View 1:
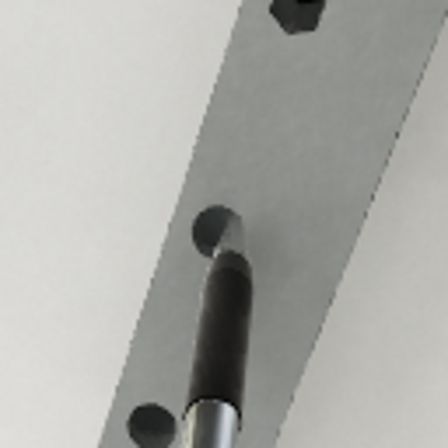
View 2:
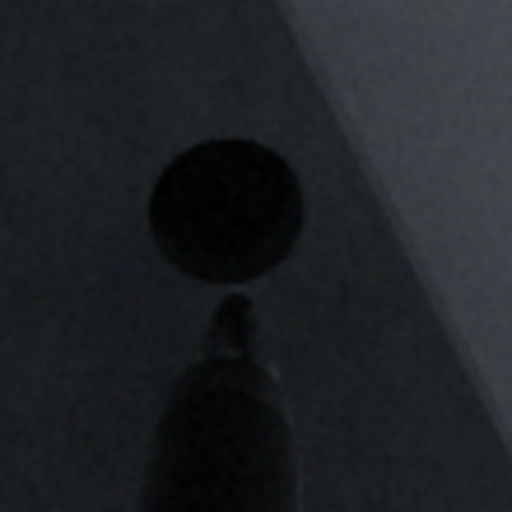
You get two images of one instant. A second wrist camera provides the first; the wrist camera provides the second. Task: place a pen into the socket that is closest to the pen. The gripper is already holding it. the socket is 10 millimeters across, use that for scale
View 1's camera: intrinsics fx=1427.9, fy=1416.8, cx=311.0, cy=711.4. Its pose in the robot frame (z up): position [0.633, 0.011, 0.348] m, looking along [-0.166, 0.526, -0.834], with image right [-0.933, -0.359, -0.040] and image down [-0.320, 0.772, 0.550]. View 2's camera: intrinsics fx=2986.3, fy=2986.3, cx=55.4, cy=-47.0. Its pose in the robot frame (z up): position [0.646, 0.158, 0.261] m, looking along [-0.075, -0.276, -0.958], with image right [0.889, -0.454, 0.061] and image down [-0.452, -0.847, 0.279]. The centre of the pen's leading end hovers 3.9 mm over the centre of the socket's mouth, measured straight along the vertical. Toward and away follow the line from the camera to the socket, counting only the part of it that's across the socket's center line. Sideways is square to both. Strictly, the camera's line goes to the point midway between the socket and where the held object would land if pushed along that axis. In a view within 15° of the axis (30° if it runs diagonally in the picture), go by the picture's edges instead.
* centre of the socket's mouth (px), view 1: [218, 233]
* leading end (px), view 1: [236, 219]
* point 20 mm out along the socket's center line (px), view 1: [207, 264]
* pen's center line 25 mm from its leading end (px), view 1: [228, 284]
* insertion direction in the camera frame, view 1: [0.04, -0.55, 0.83]
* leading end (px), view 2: [236, 309]
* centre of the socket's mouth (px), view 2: [226, 211]
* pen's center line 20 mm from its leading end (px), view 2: [226, 416]
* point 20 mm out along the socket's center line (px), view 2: [267, 337]
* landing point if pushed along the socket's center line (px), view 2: [229, 285]
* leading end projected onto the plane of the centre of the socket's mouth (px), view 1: [238, 213]

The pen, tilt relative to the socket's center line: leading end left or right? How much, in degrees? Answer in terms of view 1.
5° left

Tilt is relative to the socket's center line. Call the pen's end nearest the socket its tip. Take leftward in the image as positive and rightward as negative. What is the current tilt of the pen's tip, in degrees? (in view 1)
5°

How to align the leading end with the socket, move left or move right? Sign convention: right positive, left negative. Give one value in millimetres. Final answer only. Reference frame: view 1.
-2

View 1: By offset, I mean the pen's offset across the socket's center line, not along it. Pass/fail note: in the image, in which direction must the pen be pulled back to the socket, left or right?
Left

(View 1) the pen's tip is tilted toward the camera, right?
yes

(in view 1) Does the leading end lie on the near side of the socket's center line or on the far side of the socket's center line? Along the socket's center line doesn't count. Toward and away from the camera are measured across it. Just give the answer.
near side

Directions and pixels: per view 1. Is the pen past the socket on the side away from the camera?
No

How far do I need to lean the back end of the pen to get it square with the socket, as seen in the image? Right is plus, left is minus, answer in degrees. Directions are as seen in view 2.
6°

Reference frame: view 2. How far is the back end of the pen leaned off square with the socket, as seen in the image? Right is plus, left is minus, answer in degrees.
-6°
